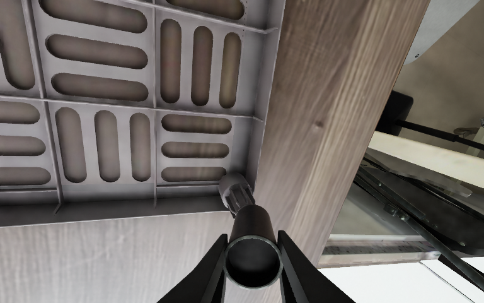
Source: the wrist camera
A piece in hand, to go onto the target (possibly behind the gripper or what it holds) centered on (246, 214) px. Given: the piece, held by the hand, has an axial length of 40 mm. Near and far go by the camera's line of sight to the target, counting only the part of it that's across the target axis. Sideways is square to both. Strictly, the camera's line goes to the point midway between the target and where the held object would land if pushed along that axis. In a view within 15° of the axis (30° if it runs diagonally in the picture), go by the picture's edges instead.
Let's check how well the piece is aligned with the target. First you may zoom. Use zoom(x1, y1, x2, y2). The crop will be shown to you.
zoom(230, 170, 340, 280)
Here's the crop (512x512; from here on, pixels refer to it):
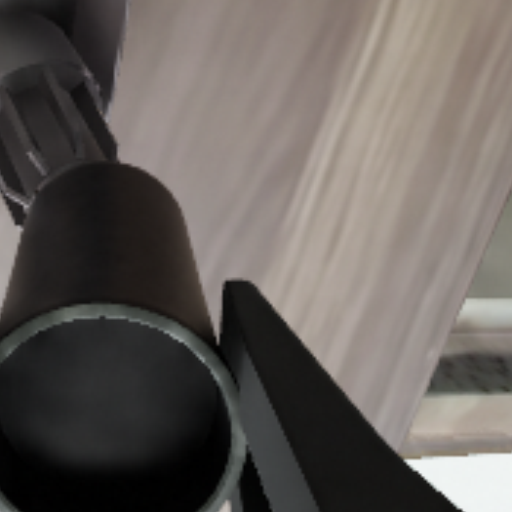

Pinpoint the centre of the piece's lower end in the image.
[105, 233]

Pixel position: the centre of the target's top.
[77, 205]

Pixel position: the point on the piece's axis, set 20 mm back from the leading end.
[104, 316]

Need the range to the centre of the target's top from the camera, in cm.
14.1 cm

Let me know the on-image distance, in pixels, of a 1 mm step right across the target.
7.0

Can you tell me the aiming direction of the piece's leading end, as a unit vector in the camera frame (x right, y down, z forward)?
[0.05, -0.16, 0.99]

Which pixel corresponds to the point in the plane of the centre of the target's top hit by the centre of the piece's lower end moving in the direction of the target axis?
[91, 207]

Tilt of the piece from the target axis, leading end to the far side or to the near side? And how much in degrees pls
18.8 deg to the far side

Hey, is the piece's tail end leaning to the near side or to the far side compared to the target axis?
near side

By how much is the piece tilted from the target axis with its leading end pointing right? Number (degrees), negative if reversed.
13.7

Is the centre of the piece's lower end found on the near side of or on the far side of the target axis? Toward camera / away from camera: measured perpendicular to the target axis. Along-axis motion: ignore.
far side

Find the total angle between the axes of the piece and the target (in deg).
23.2
